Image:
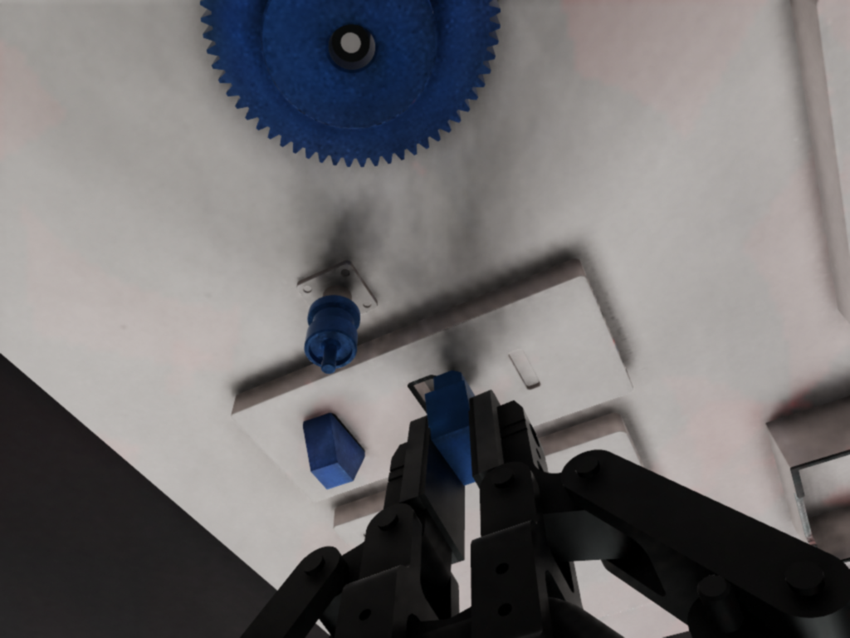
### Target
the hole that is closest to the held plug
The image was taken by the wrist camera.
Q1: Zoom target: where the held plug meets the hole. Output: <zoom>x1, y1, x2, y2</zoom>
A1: <zoom>350, 300, 530, 480</zoom>
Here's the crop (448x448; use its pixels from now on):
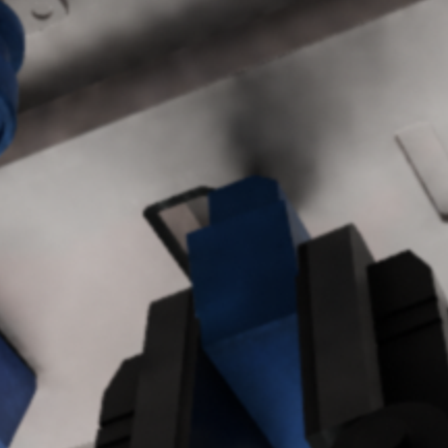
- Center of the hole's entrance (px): [224, 247]
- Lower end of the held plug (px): [267, 227]
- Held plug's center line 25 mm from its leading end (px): [291, 382]
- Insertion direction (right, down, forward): [-0.03, -0.62, 0.78]
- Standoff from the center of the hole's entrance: 5.0 mm
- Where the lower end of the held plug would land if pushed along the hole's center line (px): [264, 198]
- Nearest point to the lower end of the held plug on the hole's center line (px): [226, 276]
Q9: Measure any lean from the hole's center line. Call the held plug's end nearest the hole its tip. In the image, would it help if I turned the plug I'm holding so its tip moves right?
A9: Yes
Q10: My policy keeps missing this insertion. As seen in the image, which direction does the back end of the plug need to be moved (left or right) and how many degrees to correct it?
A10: Left, 2 degrees
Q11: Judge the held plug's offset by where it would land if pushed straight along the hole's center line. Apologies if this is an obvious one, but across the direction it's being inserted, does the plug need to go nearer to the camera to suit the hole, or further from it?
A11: further
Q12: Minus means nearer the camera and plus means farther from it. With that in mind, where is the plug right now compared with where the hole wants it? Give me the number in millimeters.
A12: -7.8 mm
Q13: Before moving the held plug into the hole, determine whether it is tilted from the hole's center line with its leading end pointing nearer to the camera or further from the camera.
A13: Further
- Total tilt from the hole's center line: 3°
